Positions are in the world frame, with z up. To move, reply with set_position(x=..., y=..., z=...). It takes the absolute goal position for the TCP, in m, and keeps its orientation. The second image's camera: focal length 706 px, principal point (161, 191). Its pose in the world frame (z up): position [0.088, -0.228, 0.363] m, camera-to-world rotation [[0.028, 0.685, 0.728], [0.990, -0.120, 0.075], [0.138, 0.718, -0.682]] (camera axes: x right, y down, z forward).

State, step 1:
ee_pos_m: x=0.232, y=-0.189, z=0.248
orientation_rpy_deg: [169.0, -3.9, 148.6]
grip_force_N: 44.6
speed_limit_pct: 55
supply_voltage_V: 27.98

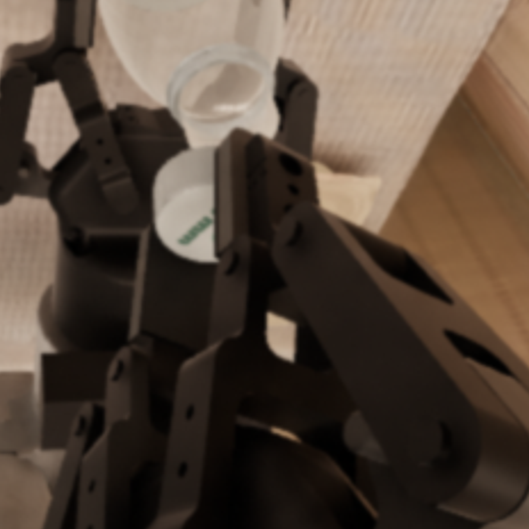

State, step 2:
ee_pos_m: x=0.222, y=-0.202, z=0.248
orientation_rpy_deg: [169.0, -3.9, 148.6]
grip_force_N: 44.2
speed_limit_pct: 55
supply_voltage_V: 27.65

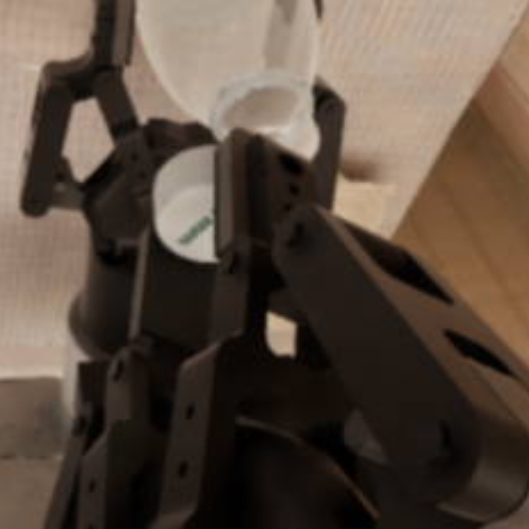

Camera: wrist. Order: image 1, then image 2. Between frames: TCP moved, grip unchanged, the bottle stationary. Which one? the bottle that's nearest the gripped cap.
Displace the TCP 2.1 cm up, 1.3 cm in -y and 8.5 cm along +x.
set_position(x=0.307, y=-0.215, z=0.269)

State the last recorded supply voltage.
27.65 V

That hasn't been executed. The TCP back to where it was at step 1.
set_position(x=0.232, y=-0.189, z=0.248)
